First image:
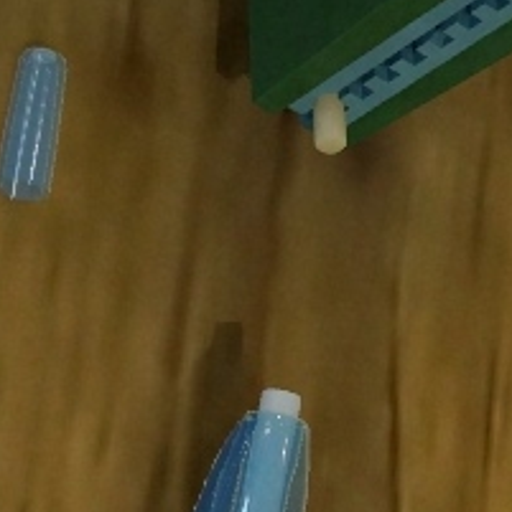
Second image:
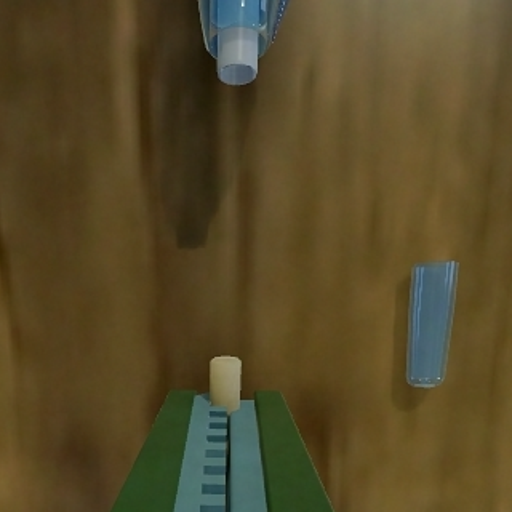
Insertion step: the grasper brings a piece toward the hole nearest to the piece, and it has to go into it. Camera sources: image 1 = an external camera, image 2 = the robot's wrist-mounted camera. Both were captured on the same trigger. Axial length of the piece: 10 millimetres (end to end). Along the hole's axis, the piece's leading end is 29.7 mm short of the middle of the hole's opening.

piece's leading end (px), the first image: (330, 145)
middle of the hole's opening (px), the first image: (281, 395)
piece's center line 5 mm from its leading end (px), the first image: (328, 109)
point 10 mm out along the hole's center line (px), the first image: (298, 308)
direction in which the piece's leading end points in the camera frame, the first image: [0.05, 0.90, -0.43]
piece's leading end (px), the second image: (225, 359)
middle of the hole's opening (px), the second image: (237, 74)
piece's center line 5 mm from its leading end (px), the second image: (224, 401)
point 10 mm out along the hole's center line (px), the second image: (235, 174)
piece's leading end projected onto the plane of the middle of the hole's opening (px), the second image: (229, 79)
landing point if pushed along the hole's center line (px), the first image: (282, 397)
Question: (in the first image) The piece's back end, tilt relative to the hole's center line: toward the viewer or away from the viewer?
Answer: away
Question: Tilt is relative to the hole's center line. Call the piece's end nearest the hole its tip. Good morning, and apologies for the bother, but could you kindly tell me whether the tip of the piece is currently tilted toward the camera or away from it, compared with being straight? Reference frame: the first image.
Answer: Toward
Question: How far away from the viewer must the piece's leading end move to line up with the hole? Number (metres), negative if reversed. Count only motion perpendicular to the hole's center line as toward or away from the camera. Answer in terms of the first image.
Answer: -0.001
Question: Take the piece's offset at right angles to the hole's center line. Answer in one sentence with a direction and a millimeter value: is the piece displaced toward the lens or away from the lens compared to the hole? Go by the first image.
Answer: It is displaced 1 mm away from the lens.
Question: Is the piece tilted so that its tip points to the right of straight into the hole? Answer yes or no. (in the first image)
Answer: yes
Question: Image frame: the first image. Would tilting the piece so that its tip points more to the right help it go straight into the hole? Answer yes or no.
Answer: no
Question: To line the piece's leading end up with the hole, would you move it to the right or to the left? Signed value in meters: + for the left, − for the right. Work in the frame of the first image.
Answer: 0.000
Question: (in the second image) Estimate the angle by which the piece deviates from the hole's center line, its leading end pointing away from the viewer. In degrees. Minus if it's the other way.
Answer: -19
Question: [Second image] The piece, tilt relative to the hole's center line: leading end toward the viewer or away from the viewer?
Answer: toward
